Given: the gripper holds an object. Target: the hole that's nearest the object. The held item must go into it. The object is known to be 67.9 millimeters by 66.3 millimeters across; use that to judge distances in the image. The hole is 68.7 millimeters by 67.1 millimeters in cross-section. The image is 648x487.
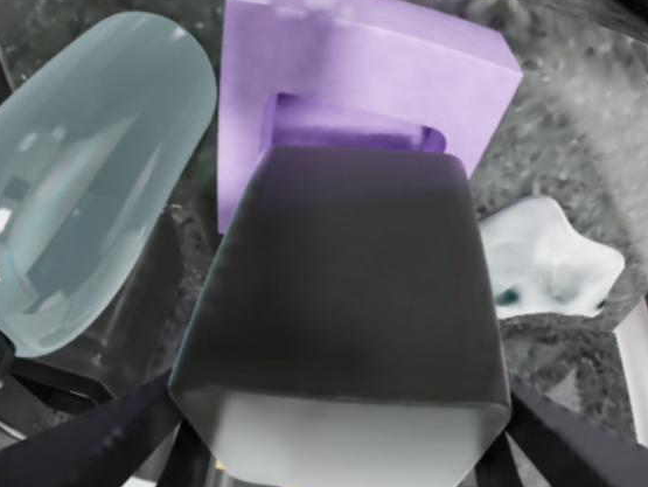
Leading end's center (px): [359, 226]
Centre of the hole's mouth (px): [341, 178]
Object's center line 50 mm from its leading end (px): [348, 342]
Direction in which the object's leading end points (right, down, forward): [0.07, -0.72, 0.69]

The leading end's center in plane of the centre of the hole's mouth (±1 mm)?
No
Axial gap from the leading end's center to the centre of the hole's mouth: 25.2 mm
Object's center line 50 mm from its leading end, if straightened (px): [346, 350]
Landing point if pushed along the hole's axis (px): [364, 182]

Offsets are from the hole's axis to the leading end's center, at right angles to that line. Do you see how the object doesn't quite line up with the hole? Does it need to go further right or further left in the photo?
It needs to go further left.

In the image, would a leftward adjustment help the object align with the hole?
Yes

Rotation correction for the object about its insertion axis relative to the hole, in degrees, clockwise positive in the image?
+13

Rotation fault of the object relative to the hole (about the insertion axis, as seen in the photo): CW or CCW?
CCW

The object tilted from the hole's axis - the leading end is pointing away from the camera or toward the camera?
Away

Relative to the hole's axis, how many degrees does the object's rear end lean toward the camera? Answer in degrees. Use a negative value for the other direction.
6

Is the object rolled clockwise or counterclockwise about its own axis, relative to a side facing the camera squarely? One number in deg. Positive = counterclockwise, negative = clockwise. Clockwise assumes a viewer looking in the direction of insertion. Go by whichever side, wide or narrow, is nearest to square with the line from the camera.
3
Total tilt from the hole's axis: 6°
